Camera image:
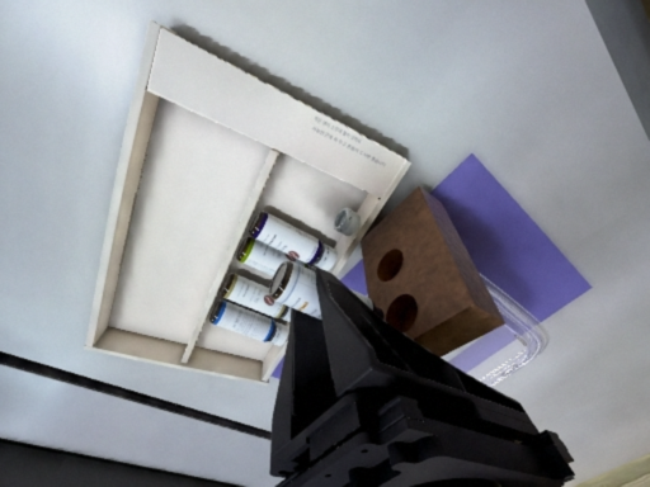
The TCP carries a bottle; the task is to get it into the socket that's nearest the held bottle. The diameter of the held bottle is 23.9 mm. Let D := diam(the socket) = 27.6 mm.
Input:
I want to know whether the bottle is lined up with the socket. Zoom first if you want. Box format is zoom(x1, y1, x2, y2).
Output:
zoom(260, 230, 490, 460)
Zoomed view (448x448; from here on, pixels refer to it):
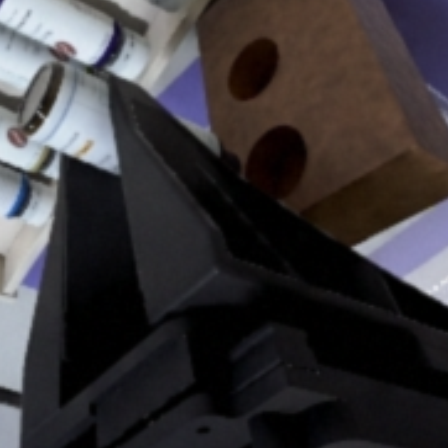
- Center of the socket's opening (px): (274,163)
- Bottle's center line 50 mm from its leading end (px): (93,120)
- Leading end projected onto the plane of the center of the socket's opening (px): (254,192)
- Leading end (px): (223,178)
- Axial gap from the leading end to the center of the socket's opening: 14.2 mm
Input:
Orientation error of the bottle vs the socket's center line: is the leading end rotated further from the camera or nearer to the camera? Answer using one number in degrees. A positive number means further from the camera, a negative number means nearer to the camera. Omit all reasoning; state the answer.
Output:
-3
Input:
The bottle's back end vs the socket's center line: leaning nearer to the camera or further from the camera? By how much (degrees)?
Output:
Further, 3 degrees
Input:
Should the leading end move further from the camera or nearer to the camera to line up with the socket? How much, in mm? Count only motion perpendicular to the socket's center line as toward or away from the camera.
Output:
Nearer, 3.1 mm
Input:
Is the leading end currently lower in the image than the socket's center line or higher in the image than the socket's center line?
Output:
Lower
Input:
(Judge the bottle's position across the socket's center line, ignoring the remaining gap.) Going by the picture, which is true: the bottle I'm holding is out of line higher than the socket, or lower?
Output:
lower
